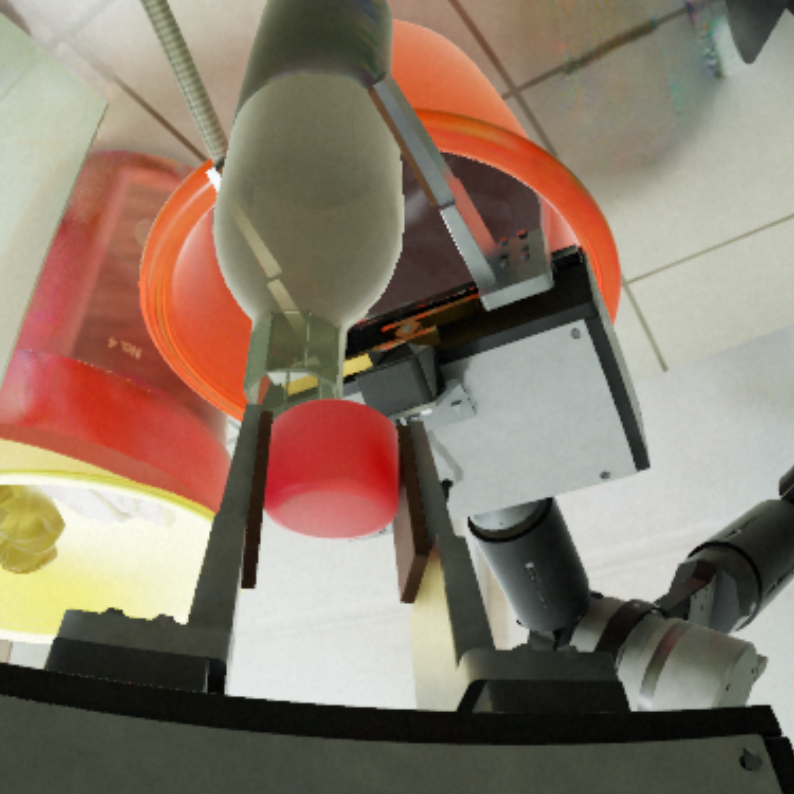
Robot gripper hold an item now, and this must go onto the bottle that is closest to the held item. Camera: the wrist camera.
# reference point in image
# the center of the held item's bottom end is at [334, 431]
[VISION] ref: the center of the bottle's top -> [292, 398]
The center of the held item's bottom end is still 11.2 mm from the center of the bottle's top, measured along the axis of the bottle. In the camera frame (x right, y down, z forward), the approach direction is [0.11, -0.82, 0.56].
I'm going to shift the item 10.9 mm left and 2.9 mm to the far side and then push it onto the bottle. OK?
Yes. It's already straight, so go ahead.

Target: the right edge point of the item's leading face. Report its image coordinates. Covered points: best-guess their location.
[396, 435]

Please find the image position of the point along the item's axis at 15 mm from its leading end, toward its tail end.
[331, 485]

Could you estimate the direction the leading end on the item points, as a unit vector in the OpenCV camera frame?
[0.11, -0.83, 0.55]

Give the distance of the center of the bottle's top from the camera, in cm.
19.0 cm

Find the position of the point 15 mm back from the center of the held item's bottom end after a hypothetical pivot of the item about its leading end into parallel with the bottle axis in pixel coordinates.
[331, 485]

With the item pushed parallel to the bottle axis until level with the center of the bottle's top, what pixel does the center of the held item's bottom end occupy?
[335, 394]
